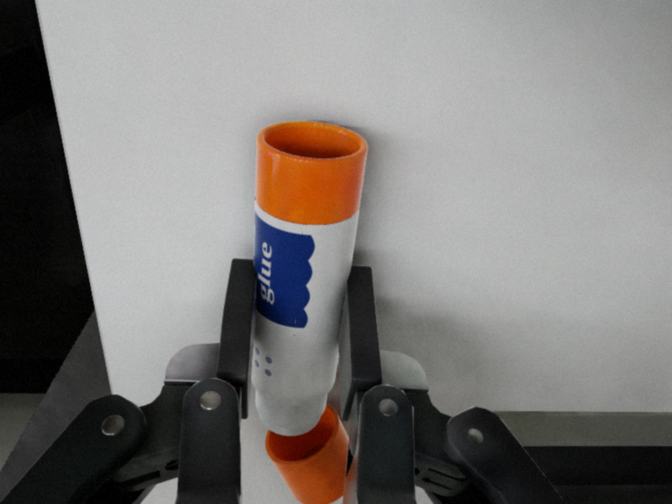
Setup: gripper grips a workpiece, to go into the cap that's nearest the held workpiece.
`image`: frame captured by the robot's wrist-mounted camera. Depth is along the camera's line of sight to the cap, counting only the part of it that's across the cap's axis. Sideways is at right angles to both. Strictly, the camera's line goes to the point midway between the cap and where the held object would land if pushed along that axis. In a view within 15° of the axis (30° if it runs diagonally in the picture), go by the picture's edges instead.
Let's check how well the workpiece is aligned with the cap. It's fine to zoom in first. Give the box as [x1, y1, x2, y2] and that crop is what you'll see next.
[0, 104, 400, 504]
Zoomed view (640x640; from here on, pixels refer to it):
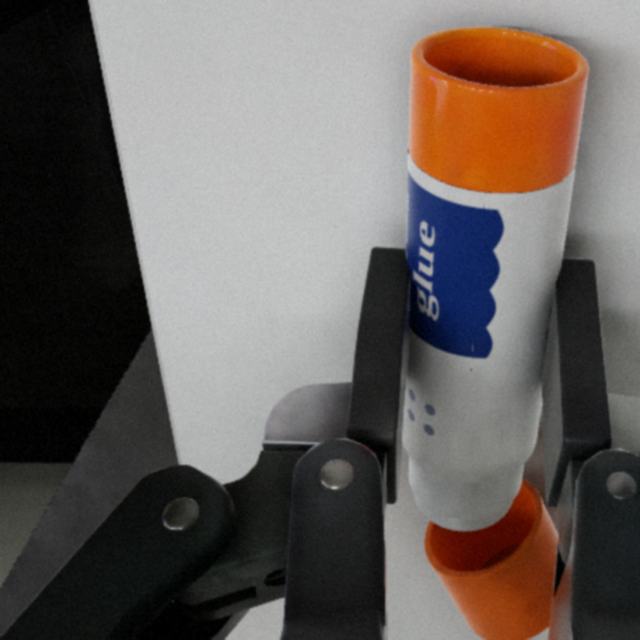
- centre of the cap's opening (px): (482, 522)
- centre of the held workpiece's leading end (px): (464, 489)
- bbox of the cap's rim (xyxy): [429, 478, 535, 571]
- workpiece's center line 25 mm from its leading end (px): (471, 401)
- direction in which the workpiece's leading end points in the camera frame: [-0.10, 0.84, 0.53]
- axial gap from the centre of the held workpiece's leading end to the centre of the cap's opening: 0.0107 m
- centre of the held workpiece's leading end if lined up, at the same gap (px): (464, 489)
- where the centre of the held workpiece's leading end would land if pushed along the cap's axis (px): (482, 523)

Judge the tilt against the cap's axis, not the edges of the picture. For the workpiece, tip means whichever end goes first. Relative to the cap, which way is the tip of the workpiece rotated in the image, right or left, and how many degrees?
Left, 22 degrees

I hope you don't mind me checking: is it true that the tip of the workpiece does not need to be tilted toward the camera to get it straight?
No

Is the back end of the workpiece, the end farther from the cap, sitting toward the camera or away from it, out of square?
Toward the camera

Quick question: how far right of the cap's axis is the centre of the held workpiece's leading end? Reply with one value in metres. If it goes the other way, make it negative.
-0.0001

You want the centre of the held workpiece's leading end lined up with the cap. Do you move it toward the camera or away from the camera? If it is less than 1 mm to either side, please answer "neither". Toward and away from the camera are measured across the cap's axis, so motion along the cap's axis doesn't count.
neither
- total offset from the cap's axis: 0.0001 m
